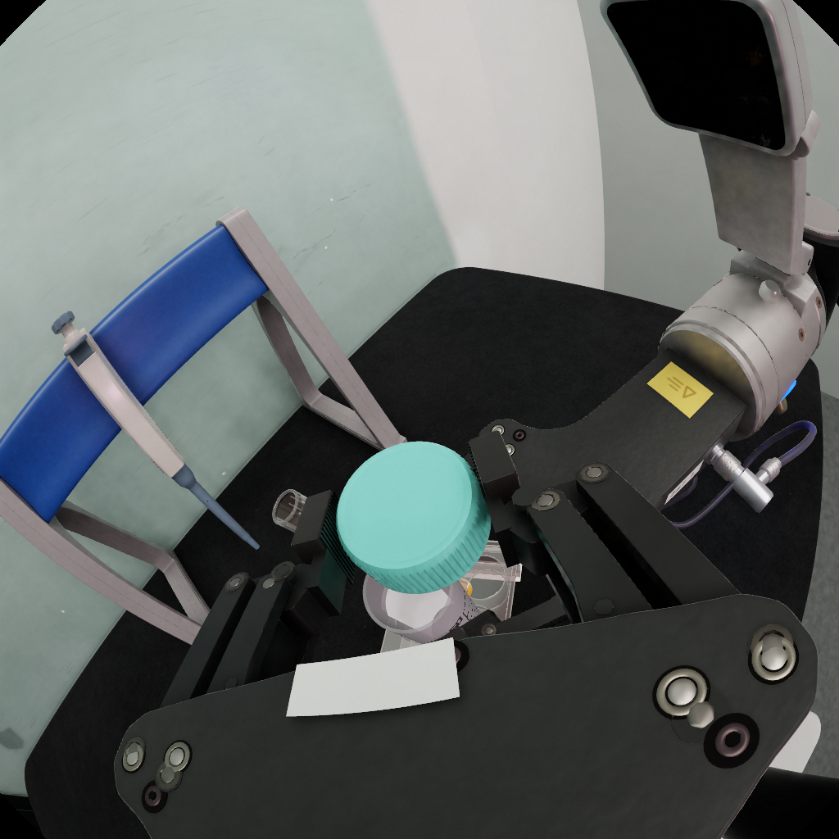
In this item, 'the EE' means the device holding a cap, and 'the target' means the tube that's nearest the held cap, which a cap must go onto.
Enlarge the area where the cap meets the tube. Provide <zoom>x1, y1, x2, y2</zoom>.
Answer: <zoom>270, 420, 570, 720</zoom>
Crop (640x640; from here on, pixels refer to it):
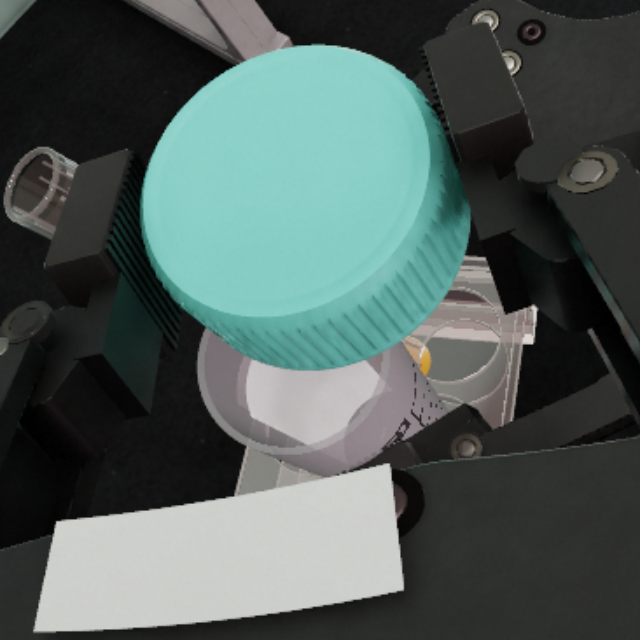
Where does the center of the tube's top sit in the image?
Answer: (290, 357)
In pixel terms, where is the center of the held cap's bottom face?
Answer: (321, 226)
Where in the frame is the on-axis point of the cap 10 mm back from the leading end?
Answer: (291, 188)
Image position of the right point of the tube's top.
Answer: (391, 349)
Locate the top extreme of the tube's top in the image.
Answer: (291, 264)
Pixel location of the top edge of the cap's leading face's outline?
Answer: (321, 101)
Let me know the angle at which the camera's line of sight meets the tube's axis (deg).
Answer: 23
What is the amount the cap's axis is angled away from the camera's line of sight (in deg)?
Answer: 30
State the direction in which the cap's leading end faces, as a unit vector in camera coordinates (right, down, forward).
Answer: [0.31, 0.62, 0.72]
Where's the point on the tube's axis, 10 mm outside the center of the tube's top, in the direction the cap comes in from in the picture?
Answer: (267, 337)
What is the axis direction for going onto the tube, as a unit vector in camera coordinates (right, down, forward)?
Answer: [0.26, 0.62, 0.74]
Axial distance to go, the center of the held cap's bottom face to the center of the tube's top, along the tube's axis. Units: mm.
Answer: 25 mm
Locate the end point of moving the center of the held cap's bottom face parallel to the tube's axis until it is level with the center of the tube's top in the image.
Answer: (367, 296)
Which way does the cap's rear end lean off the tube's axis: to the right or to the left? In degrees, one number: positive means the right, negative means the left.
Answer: -3
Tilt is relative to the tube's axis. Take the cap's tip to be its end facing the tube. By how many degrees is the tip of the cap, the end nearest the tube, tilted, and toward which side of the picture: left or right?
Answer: 3° to the right
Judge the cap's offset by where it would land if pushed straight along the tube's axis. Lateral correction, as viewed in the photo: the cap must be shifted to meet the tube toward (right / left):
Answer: Left
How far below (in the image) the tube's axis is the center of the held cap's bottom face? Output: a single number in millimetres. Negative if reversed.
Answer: -8
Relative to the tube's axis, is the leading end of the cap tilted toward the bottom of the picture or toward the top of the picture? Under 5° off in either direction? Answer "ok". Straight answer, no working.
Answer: ok
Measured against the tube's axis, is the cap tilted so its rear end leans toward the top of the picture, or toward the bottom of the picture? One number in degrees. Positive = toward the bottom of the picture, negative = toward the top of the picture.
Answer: 0
